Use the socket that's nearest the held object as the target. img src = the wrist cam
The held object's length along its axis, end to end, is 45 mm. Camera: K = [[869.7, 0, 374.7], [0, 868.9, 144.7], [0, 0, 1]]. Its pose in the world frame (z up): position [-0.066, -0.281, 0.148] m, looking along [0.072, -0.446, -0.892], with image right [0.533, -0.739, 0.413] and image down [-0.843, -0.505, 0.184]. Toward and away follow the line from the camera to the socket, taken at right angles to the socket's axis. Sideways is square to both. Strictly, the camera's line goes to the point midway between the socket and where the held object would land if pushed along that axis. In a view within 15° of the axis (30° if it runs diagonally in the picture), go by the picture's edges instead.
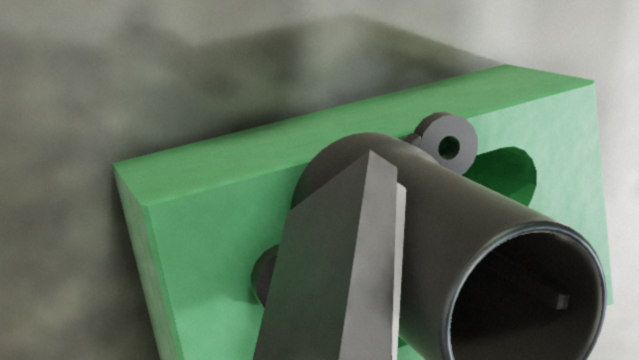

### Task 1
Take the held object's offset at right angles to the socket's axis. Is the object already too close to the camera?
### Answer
Yes

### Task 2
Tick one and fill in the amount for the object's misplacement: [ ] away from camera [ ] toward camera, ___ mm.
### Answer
Toward camera, 16 mm

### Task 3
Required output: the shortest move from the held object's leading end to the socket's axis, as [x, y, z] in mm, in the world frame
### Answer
[-0.4, -15.7, 0.0]

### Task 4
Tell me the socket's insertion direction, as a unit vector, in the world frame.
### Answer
[0.00, 0.00, -1.00]

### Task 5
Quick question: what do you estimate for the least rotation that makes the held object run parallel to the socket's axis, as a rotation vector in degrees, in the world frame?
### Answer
[0, 1, 0]

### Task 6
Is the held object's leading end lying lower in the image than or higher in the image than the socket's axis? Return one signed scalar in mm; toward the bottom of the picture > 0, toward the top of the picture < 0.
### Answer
0

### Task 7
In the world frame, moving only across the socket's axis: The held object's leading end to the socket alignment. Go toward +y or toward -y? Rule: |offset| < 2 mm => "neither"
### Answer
-y

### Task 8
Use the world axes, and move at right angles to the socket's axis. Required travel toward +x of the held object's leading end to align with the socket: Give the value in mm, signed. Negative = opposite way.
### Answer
0
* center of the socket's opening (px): (431, 254)
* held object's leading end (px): (363, 208)
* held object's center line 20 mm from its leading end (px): (423, 247)
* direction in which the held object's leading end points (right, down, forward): [-0.41, -0.20, 0.89]
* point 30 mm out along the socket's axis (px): (538, 321)
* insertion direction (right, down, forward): [-0.41, -0.18, 0.89]
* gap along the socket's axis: 1 mm
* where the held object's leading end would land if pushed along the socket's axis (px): (360, 206)
